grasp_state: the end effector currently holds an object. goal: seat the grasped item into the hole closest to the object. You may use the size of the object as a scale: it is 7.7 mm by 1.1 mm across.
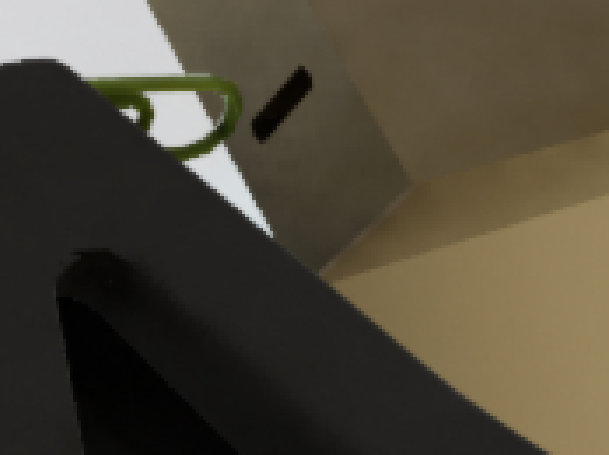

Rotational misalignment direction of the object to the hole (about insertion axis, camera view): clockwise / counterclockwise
counterclockwise

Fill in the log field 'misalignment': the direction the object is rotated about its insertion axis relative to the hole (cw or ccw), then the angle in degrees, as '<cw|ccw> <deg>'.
ccw 20

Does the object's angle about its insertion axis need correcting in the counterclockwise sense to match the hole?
No.

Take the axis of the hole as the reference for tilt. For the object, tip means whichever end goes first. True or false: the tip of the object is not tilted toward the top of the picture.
True
